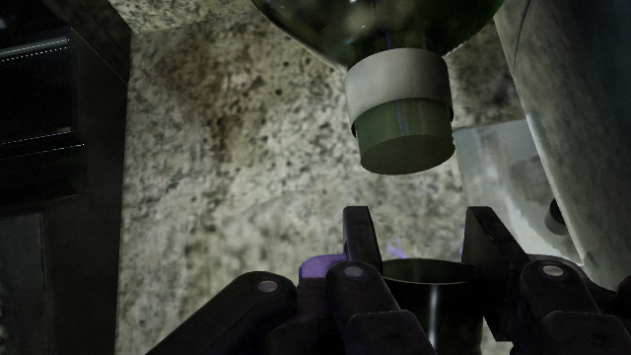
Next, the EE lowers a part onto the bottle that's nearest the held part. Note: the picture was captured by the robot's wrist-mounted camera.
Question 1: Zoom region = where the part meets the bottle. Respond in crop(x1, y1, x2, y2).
crop(250, 40, 520, 310)
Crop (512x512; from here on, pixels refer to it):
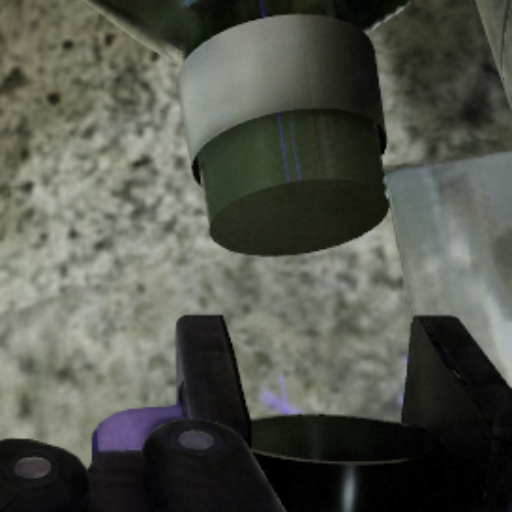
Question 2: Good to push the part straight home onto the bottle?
No. Tilt the part's rear end 10 degrees to the right and 26 degrees toward the viewer, pivoting on its leading end. Then guide it straight on.
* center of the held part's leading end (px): (331, 436)
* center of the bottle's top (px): (298, 220)
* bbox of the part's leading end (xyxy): [222, 413, 445, 464]
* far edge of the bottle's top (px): (303, 254)
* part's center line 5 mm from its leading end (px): (330, 471)
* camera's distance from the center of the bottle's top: 16.8 cm
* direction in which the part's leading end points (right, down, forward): [0.01, -1.00, -0.07]
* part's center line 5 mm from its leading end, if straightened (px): (337, 471)
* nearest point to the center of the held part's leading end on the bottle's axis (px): (333, 435)
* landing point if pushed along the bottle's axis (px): (297, 221)
